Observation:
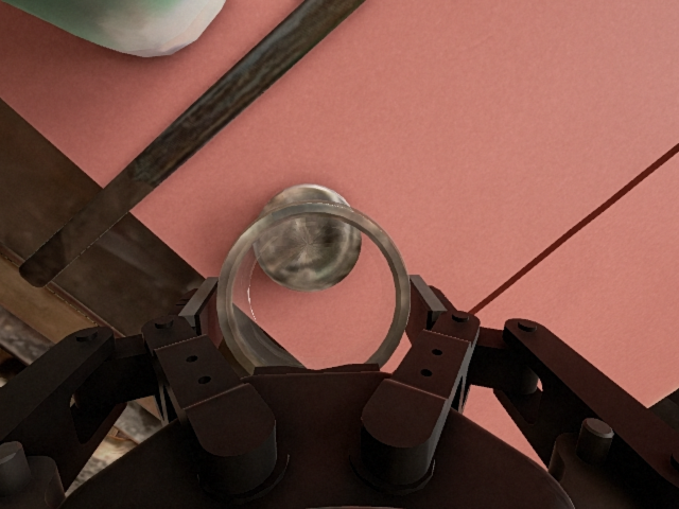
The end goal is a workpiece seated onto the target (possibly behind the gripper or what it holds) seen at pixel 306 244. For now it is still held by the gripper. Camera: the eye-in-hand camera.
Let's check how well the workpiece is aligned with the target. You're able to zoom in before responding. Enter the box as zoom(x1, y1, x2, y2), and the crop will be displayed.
zoom(150, 170, 480, 500)
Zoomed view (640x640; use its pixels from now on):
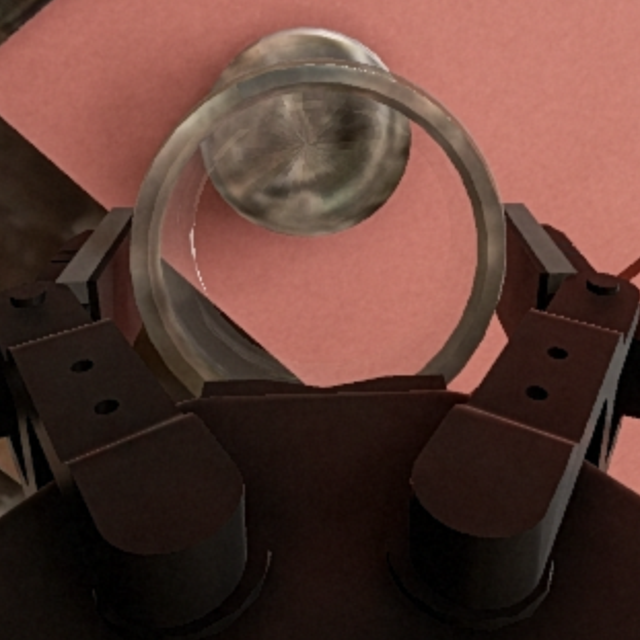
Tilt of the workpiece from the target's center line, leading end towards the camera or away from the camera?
Away
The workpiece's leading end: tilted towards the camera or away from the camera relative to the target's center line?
Away
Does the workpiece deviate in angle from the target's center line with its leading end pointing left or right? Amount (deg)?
Right, 2°
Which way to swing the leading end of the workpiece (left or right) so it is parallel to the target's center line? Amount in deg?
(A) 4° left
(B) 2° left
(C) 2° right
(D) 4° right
B
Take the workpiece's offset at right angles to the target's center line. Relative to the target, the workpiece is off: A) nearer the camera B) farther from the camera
B
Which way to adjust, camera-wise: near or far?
Near.
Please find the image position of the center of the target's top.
[305, 144]
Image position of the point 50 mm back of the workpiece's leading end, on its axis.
[321, 244]
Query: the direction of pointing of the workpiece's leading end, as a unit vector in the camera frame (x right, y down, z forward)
[-0.06, 0.06, 1.00]
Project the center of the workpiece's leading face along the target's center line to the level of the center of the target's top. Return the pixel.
[324, 178]
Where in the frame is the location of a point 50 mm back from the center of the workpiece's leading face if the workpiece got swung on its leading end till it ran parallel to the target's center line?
[321, 336]
